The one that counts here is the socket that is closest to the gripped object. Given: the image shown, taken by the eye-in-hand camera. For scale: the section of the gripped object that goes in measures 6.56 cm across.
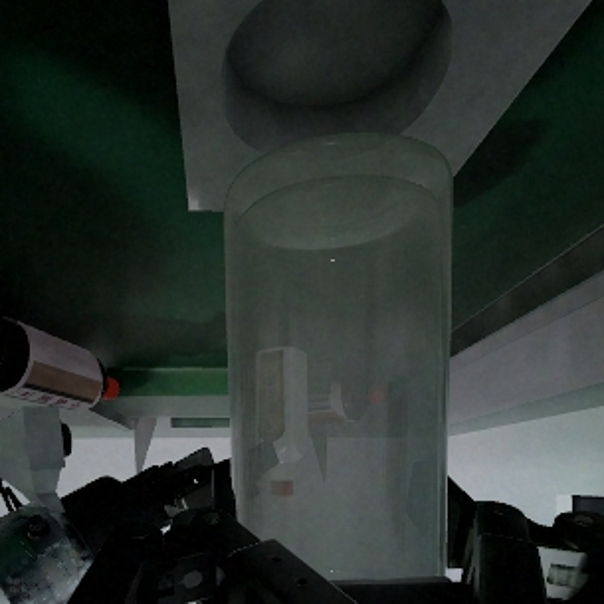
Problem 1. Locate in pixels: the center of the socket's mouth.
(329, 87)
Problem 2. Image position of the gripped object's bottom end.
(330, 192)
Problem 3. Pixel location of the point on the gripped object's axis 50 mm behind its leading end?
(332, 361)
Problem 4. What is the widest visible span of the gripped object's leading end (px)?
225 px
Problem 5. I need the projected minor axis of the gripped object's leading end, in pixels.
102 px
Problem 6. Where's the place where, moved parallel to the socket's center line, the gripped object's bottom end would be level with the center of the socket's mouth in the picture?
(330, 89)
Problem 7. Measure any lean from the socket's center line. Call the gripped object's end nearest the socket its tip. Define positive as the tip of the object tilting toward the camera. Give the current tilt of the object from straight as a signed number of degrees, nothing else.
7
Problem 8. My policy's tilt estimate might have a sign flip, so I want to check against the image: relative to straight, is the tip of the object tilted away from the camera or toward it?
The tip is tilted toward the camera.
